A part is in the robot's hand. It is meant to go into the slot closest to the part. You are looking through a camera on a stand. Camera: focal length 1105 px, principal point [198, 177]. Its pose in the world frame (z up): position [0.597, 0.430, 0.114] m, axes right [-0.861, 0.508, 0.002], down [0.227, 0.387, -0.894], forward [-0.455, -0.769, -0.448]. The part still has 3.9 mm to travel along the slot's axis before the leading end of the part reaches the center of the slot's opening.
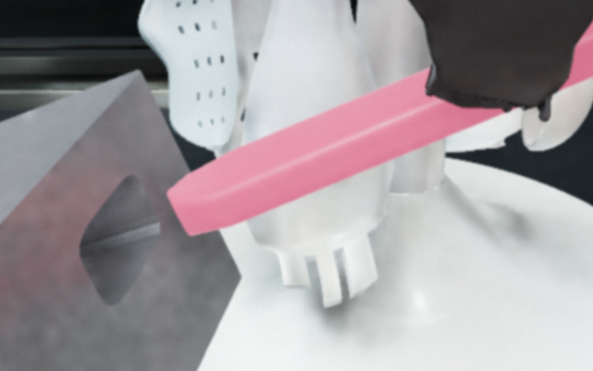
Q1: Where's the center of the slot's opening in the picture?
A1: [122, 237]
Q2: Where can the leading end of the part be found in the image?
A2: [178, 207]
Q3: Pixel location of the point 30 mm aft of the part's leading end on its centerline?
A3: [372, 132]
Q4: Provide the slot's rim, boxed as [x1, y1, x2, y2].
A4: [79, 174, 160, 306]
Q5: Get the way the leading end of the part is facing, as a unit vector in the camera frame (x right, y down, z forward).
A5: [-0.86, 0.34, 0.39]
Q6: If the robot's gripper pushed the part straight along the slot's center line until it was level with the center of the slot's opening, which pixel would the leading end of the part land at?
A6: [155, 214]
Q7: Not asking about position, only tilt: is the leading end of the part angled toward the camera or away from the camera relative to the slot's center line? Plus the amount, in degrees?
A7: toward, 1.5 deg
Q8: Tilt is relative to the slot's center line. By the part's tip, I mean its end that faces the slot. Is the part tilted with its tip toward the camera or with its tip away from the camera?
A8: It's tilted 1.5° with its tip toward the camera.
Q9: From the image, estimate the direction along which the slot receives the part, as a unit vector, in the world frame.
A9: [0.62, -0.65, -0.44]
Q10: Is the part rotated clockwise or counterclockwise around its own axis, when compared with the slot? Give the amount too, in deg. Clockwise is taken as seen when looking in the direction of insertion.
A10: clockwise, 0.3 deg
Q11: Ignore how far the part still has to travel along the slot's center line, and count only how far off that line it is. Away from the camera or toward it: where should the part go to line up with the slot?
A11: Toward it
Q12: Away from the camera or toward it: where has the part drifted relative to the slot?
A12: Away from it
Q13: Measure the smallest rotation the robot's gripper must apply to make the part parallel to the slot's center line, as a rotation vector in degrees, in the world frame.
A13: [-3, -1, -2]
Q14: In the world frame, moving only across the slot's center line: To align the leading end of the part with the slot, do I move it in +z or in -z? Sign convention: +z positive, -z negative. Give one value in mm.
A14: 2.0
